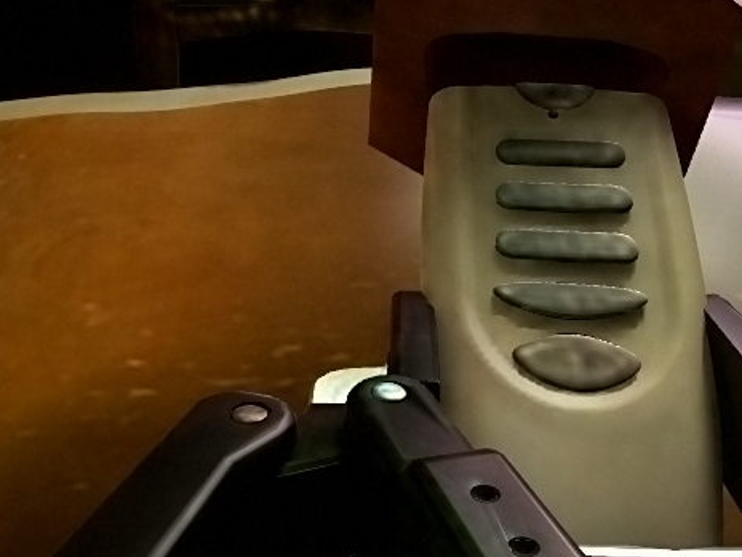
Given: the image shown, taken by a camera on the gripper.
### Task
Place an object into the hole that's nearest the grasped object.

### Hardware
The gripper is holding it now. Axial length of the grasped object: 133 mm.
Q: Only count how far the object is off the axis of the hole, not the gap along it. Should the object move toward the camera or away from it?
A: toward
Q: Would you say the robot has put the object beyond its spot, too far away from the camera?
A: Yes
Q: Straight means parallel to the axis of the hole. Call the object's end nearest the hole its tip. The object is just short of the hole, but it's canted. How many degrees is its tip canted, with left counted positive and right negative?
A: +1.9°
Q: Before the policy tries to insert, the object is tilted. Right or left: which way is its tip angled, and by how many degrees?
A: Left, 1.9 degrees
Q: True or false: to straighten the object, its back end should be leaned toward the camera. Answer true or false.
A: true
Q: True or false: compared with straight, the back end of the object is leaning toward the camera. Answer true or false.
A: false
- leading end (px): (542,116)
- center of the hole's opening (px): (542,85)
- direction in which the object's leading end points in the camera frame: [0.03, -0.86, 0.51]
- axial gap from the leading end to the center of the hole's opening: 10 mm
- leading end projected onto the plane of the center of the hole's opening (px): (541,88)
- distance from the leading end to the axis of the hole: 1 mm
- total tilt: 12.3°
